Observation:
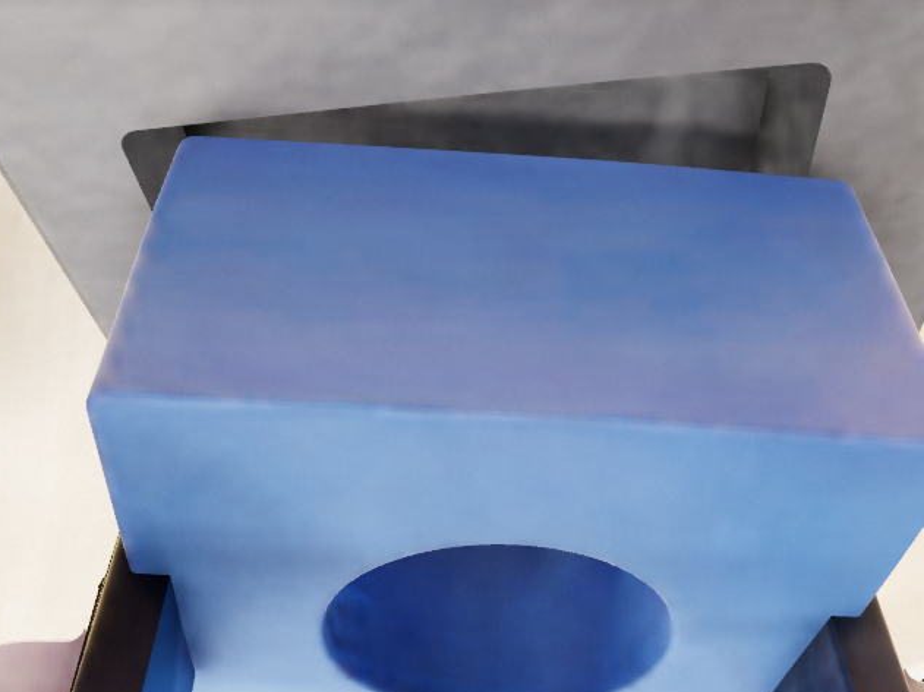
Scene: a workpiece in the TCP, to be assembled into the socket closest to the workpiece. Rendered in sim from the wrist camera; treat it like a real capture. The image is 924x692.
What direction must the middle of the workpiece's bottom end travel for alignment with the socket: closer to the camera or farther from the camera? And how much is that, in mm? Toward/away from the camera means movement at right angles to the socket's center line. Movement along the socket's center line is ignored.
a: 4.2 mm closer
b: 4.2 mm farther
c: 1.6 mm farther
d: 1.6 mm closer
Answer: d
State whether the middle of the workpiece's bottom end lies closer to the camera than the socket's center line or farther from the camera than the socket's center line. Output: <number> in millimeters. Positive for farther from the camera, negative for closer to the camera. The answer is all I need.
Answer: +1.6
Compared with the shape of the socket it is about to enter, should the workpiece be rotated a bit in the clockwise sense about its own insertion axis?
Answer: No
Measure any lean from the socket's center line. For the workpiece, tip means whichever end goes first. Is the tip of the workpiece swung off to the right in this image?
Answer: Yes.
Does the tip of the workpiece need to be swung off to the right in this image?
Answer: No.
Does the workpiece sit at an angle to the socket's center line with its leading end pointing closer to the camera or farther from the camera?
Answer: Farther
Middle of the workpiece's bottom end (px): (491, 385)
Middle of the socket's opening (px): (492, 319)
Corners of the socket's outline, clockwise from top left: (111, 131), (841, 57), (738, 440), (280, 478)
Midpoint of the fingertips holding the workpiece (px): (486, 446)
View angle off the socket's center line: 52 degrees
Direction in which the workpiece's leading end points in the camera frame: [0.01, -0.72, 0.70]
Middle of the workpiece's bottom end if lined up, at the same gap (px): (497, 378)
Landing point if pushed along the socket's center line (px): (486, 326)
